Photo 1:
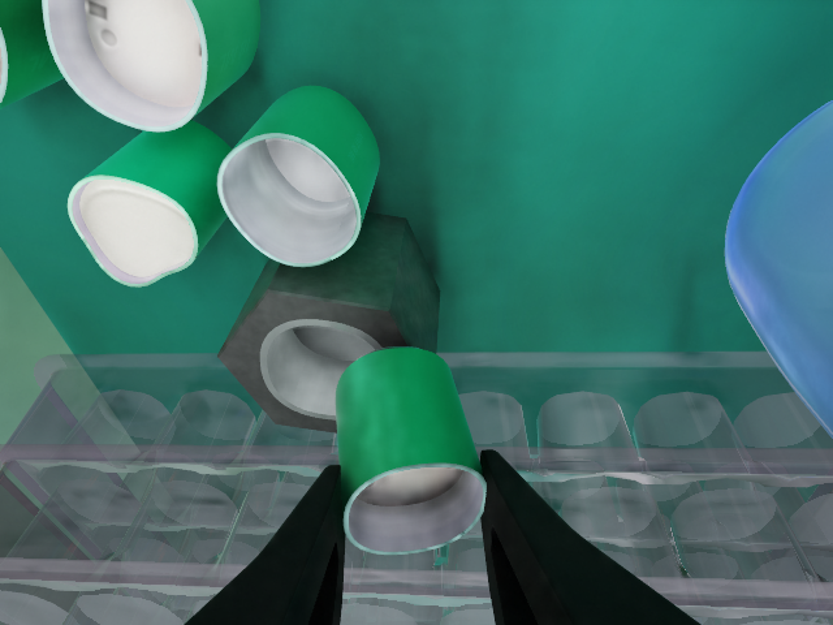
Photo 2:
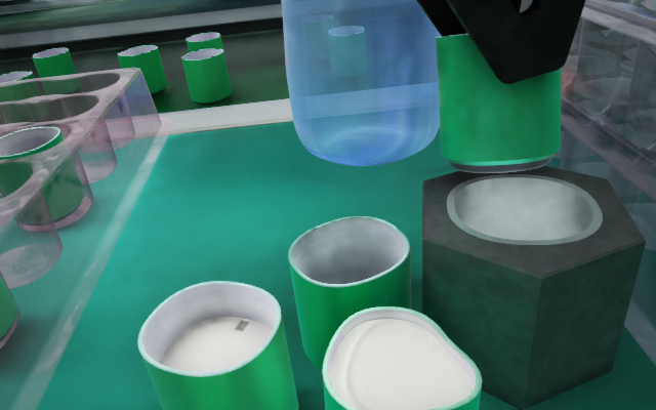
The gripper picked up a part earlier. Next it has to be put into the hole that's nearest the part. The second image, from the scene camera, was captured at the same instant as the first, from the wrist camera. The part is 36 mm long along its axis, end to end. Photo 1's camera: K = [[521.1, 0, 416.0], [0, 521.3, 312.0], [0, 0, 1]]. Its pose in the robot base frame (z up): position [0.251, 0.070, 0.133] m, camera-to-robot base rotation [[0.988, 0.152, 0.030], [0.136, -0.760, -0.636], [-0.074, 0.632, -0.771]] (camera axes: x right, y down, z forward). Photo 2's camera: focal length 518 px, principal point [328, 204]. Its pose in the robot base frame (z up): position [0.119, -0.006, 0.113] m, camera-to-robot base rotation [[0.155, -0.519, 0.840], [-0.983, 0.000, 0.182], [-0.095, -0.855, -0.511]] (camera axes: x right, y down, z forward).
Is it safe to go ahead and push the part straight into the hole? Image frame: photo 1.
Not yet. Tilt the part's rear end 13 degrees left and 4 degrees farther from the camera, pivoting on its leading end. Move the part 16.6 mm left and 4.9 mm farther from the camera. Then push it straight in.
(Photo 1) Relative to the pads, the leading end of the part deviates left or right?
Left
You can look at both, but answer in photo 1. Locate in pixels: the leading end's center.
[392, 382]
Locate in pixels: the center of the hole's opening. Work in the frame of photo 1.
[325, 374]
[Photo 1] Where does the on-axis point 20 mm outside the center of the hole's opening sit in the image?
[307, 438]
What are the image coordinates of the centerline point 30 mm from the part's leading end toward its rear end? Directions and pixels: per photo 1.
[412, 488]
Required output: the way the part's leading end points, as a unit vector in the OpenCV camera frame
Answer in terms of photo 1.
[-0.17, -0.61, 0.77]
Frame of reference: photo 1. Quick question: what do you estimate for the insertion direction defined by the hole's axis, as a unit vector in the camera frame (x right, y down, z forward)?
[0.07, -0.63, 0.77]
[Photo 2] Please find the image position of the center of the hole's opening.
[520, 205]
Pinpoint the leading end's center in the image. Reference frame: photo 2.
[498, 165]
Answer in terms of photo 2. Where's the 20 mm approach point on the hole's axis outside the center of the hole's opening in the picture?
[529, 131]
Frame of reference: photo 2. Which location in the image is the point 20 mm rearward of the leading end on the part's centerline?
[497, 91]
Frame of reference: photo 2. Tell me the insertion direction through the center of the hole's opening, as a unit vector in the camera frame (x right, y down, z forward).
[0.09, 0.85, 0.51]
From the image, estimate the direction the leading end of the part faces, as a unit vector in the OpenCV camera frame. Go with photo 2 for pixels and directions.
[0.11, 0.95, 0.29]
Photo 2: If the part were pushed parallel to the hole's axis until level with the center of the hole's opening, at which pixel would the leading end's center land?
[497, 174]
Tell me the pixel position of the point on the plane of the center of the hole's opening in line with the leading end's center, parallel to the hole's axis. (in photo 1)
[393, 374]
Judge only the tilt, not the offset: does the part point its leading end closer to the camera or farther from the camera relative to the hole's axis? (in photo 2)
Closer
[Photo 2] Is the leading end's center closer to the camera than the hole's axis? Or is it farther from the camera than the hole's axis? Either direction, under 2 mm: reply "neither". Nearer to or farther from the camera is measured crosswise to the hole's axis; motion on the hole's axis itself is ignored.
Farther
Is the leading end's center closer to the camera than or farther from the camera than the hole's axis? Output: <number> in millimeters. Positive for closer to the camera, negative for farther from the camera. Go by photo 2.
-16.1
